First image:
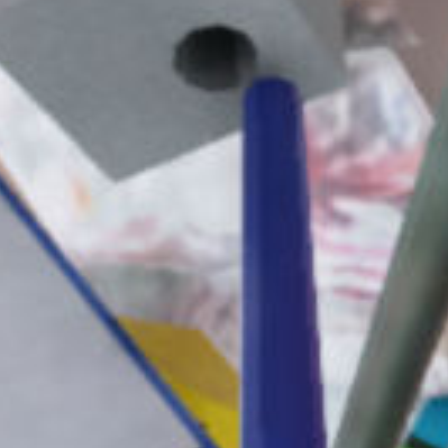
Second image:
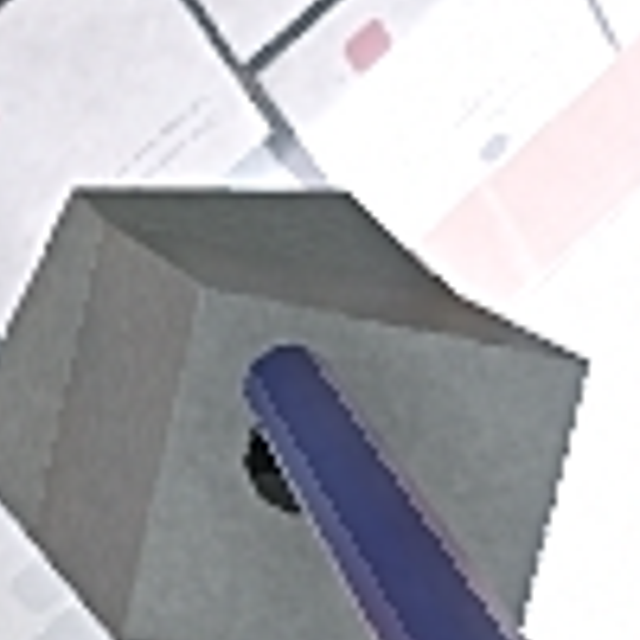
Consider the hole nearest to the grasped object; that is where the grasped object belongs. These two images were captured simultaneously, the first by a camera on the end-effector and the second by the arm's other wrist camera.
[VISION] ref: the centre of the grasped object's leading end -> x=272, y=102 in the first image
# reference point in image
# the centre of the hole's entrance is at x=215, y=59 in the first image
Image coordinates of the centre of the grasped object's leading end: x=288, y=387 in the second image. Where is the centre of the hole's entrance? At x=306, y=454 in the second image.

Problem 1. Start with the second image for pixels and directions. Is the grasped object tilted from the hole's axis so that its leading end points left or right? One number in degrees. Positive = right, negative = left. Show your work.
Leading end at x=288, y=387
50 mm back along its center line: x=439, y=627
If it were straight, that would be at x=510, y=543
The difference has a component of 68.2 px left
At about 13.6 px/mm, that's 68.2 / 13.6 = 5.0 mm
Its tail end leans asin(5.0 / 50) = 6° that way, so its leading end points right
So: 6

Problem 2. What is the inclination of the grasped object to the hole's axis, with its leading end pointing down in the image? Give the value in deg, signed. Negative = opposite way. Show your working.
Leading end at x=288, y=387
50 mm back along its center line: x=439, y=627
If it were straight, that would be at x=510, y=543
The difference has a component of 78.0 px down in the image
At about 13.86 px/mm, that's 78.0 / 13.86 = 5.6 mm
Its tail end leans asin(5.6 / 50) = 6° that way, so its leading end points up in the image
So: -6

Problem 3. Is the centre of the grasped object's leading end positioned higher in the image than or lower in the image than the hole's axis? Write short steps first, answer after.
Leading end at x=288, y=387, hole at x=306, y=454
Gap along the axis ≈ 4.4 mm
Pushed straight in, it lands at x=273, y=376
Its miss has a component of 81.4 px up in the image
Scale that way ≈ 11.1 px/mm
Offset = 81.4 / 11.1 = 7.3 mm
So: higher
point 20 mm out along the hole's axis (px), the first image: x=216, y=177
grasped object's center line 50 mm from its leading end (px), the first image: x=281, y=393
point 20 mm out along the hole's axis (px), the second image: x=383, y=513
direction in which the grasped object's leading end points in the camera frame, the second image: [-0.26, -0.35, 0.90]
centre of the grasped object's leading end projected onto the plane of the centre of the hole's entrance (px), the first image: x=271, y=77
